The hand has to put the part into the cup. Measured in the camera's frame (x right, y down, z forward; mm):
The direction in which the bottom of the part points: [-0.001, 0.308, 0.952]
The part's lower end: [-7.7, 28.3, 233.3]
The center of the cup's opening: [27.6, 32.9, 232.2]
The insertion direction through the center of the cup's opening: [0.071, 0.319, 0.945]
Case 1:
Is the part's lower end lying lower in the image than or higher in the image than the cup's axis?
higher

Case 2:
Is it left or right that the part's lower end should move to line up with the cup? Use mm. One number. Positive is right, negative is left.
35.2

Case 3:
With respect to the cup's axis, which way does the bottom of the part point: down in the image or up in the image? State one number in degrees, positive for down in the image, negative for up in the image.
-1

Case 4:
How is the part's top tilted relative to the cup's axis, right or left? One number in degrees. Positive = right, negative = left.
4
